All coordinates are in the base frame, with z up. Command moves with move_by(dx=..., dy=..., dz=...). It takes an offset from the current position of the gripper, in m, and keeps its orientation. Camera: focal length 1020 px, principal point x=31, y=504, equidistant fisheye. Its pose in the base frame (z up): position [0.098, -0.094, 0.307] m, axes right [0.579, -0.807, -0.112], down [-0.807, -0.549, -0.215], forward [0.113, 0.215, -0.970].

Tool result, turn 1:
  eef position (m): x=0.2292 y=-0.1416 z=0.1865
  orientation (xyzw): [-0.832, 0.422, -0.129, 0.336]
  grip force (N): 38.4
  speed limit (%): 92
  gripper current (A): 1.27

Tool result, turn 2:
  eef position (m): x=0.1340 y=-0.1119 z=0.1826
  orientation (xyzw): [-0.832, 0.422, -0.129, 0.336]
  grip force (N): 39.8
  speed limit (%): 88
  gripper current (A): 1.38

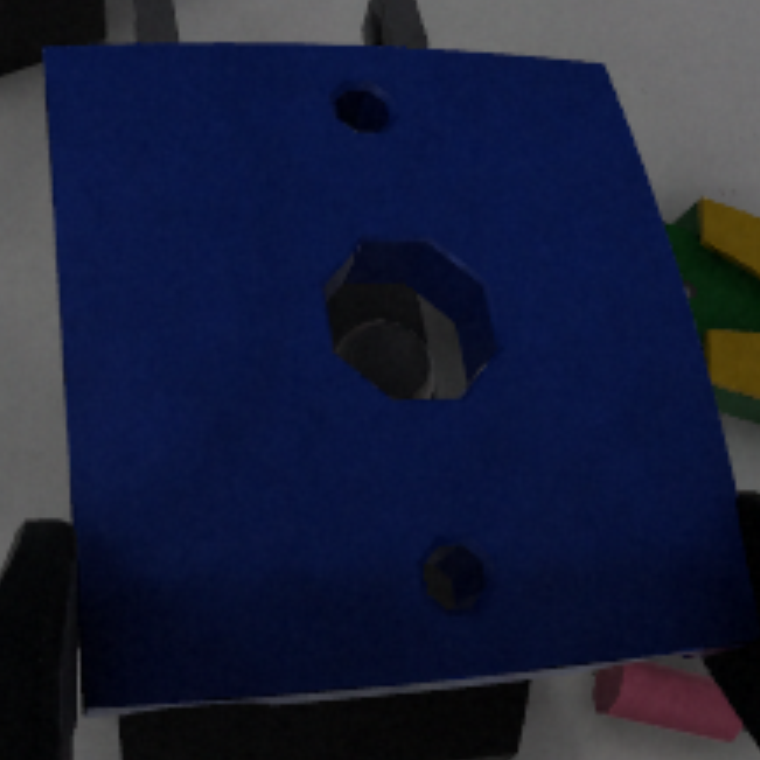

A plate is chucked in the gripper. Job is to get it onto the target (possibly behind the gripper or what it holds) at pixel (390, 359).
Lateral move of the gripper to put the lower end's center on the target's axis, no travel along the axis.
move_by(dx=0.0050, dy=-0.0008, dz=0.0000)

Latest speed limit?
88%

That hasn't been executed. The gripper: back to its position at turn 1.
move_by(dx=0.0952, dy=-0.0297, dz=0.0039)

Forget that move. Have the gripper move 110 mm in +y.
move_by(dx=0.0000, dy=0.1100, dz=0.0000)
